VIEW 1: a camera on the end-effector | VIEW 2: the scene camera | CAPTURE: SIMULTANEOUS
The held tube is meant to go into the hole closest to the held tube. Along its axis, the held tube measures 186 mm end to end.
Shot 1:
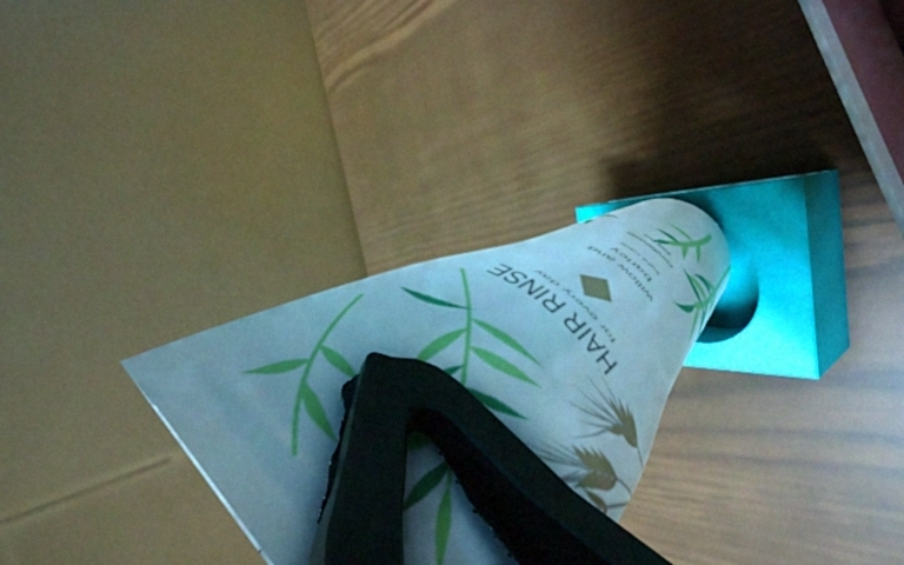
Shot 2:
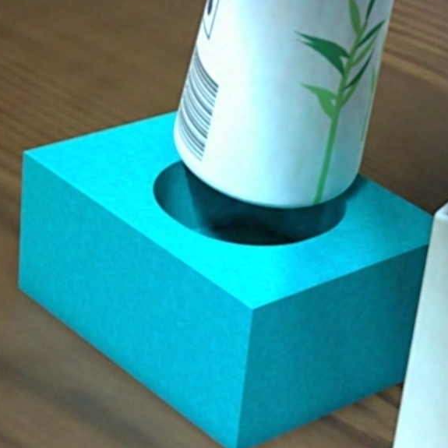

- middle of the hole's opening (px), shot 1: (690, 281)
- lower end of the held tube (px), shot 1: (663, 260)
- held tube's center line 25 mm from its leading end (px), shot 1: (643, 275)
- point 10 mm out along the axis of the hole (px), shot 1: (678, 286)
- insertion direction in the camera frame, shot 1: [0.73, -0.19, 0.65]
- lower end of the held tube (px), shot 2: (266, 151)
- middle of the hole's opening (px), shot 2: (250, 195)
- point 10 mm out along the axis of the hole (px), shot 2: (254, 160)
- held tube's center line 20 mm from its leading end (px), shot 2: (280, 88)
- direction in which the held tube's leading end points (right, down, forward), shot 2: [-0.19, 0.74, 0.64]
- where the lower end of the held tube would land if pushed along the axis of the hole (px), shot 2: (263, 177)
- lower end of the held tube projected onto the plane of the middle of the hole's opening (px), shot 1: (672, 257)
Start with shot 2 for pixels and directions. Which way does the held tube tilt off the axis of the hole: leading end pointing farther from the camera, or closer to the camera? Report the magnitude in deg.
10° farther
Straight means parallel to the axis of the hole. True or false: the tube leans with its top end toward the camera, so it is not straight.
True
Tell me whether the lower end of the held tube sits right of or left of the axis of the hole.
right
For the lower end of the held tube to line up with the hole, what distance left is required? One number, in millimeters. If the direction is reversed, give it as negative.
2.8
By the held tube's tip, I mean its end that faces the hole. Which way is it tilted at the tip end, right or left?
left
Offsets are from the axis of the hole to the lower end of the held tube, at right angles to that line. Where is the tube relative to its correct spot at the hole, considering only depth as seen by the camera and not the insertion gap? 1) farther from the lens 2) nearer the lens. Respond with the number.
1
